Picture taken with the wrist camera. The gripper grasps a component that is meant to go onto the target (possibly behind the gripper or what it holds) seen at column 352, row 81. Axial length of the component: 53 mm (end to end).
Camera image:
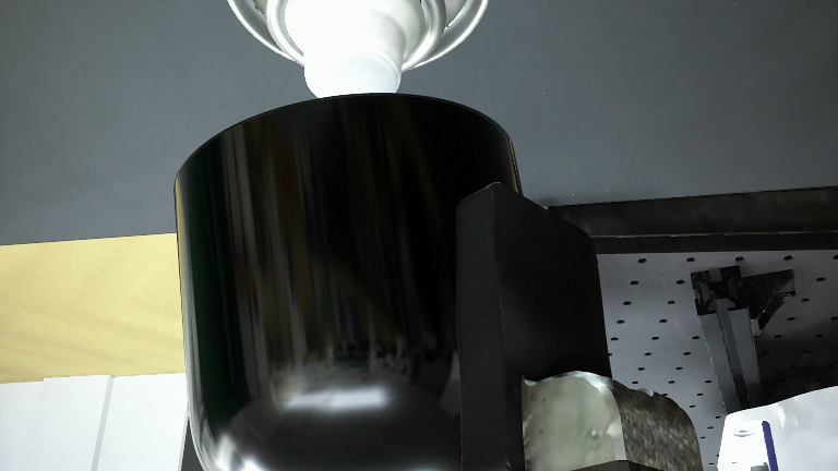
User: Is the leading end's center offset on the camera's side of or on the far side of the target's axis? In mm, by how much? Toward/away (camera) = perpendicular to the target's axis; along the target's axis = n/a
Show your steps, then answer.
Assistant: Leading end at (348, 184), target at (352, 81)
Gap along the axis ≈ 22.3 mm
Pushed straight on, it lands at (352, 75)
Its miss has a component of 6.1 px towards the camera
Scale that way ≈ 3.9 px/mm
Offset = 6.1 / 3.9 = 1.6 mm
Answer: 1.6 mm to the camera's side

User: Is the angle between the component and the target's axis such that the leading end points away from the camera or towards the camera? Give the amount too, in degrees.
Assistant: 7° towards
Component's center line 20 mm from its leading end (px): (364, 304)
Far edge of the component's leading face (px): (342, 248)
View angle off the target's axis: 49°
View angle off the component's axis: 64°
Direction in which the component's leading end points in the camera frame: [-0.15, -0.91, 0.38]
